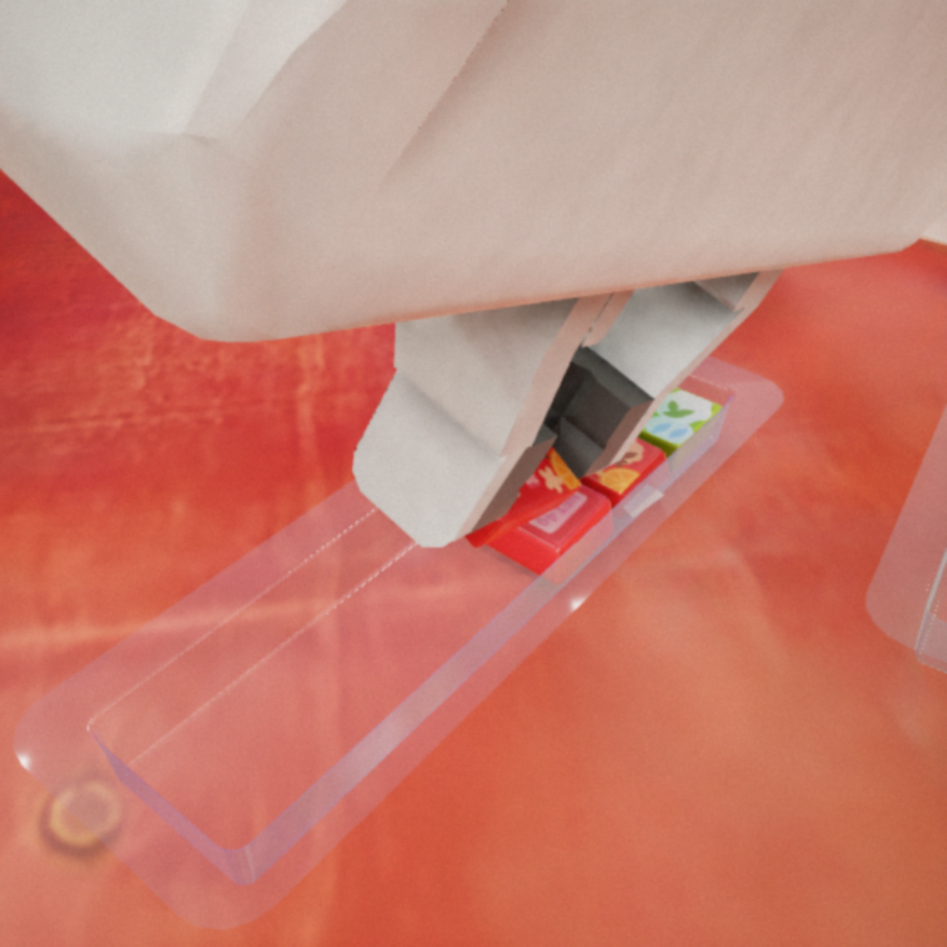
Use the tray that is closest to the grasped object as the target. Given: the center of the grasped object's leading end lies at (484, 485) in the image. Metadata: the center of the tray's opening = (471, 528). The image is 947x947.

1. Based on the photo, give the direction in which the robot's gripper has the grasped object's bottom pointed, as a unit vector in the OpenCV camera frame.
[-0.62, 0.58, 0.53]
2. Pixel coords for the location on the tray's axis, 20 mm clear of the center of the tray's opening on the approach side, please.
(472, 425)
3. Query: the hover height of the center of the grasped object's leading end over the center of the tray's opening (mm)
9.0
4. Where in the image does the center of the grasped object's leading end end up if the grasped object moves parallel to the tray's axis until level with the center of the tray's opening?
(483, 530)
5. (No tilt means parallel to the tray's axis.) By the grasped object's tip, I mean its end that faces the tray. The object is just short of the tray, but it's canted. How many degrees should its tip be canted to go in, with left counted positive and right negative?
-37.5°
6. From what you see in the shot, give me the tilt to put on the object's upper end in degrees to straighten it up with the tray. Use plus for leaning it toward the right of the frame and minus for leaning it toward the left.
-37.5°
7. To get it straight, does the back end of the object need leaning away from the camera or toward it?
Away from the camera
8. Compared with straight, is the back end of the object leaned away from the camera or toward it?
Toward the camera
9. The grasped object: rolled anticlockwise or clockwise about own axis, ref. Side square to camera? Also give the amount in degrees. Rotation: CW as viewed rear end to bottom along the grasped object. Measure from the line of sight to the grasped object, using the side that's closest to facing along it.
11.1° clockwise
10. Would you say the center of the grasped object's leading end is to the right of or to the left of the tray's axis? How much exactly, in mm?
1.8 mm right
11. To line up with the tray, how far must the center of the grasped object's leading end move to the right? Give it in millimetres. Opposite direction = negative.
-1.8
